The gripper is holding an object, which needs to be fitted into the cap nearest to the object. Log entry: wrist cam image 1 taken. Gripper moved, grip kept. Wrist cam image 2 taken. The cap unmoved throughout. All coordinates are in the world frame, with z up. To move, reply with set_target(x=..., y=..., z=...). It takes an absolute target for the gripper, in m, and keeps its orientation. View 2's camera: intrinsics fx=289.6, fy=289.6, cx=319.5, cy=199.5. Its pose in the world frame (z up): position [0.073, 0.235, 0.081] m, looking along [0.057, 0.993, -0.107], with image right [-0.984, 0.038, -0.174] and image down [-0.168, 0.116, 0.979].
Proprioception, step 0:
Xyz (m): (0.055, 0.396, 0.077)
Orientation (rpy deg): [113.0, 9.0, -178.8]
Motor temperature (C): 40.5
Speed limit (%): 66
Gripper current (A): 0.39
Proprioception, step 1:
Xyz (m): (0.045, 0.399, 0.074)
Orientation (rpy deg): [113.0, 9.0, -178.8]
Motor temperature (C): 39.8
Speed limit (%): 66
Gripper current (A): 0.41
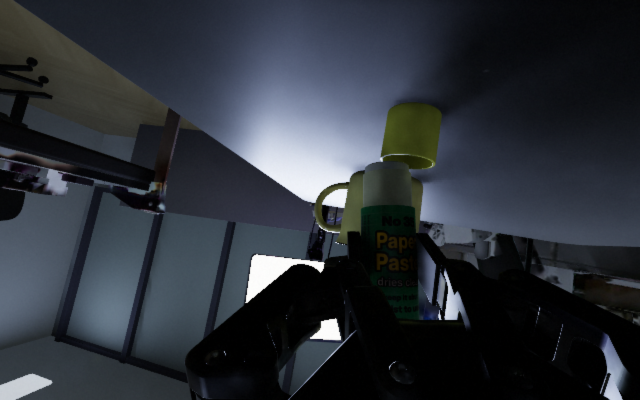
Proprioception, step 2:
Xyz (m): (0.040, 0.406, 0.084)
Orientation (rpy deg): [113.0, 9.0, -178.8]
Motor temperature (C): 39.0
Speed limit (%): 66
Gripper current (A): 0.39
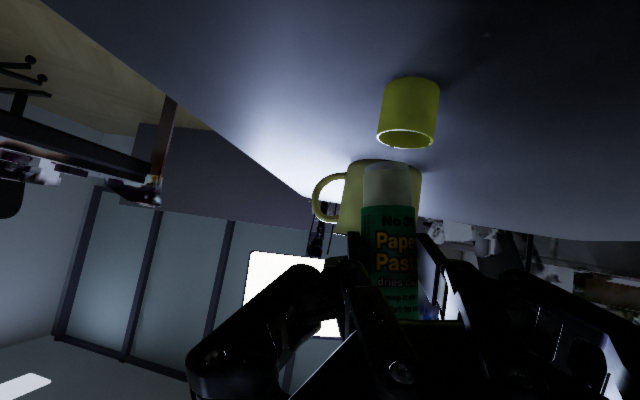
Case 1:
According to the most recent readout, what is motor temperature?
39.0 C

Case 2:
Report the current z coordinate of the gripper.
0.084 m

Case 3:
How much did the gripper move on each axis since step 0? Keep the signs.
(-0.015, 0.010, 0.007)
